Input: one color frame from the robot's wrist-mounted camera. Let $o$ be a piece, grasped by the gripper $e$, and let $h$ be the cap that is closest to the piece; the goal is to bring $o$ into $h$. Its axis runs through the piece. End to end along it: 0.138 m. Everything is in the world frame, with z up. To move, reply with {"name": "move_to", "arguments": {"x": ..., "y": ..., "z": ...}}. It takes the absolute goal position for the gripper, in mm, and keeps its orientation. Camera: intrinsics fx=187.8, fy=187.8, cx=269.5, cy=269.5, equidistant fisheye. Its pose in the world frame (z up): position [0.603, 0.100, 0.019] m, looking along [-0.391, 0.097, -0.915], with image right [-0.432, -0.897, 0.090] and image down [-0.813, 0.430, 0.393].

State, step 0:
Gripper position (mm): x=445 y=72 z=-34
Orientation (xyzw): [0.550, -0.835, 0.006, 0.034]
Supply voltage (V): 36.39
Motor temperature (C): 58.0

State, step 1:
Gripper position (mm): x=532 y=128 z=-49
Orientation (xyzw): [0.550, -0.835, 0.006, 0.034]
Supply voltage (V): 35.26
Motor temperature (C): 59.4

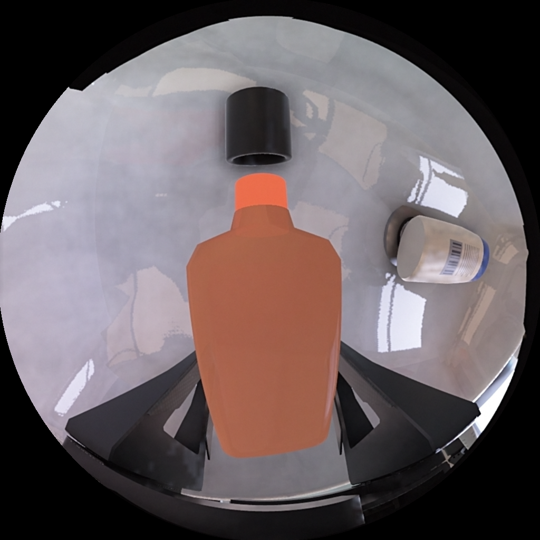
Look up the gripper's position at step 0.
x=445 y=72 z=-34
